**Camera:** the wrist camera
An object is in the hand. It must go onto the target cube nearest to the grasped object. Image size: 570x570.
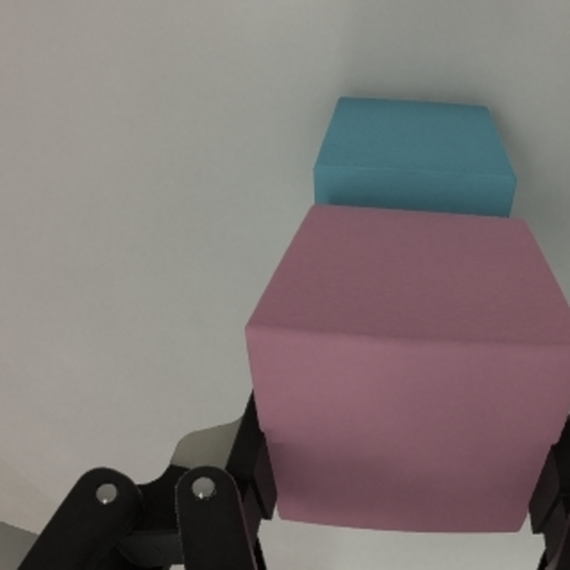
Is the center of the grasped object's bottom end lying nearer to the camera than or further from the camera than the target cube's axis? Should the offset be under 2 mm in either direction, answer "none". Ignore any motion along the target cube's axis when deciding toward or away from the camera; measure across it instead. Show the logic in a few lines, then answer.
Leading end at [411, 302], target cube at [409, 254]
Gap along the axis ≈ 15.6 mm
Pushed straight on, it lands at [411, 269]
Its miss has a component of 15.4 px further from the camera
Scale that way ≈ 2.39 px/mm
Offset = 15.4 / 2.39 = 6.4 mm
Final answer: further
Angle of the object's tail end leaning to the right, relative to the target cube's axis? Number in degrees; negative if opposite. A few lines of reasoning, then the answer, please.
Leading end at [411, 302]
50 mm back along its center line: [409, 423]
If it were straight, that would be at [414, 449]
The difference has a component of 4.6 px to the left
At about 4.43 px/mm, that's 4.6 / 4.43 = 1.0 mm
Its tail end leans asin(1.0 / 50) = 1° that way, so its leading end points to the right
Final answer: -1
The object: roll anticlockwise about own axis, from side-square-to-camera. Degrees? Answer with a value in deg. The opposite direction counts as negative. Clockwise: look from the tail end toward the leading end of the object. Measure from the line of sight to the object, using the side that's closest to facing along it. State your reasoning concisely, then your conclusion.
Across its leading end, its midline runs from [312, 295] to [509, 308]
Square to the camera, that would run from [313, 299] to [510, 304]
So it's rolled about 3° clockwise
Final answer: -3
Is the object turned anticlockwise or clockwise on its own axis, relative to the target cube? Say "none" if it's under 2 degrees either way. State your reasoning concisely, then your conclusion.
Across its leading end, its midline runs from [312, 295] to [509, 308]
Matched to the target cube, that would run from [312, 295] to [509, 308]
So it's rolled about 0°
Final answer: none
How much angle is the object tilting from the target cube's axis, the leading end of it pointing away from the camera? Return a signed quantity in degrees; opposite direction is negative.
12
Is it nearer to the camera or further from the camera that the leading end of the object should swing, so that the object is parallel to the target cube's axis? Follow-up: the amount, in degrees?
nearer, 12 degrees
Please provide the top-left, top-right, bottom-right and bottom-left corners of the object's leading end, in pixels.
[311, 202], [526, 217], [493, 382], [316, 370]
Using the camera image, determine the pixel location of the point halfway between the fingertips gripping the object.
[410, 370]
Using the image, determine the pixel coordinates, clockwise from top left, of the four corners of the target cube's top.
[311, 165], [519, 178], [486, 322], [320, 315]
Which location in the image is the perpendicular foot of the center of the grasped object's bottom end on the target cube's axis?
[409, 287]
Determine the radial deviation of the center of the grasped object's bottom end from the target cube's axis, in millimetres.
6.4 mm
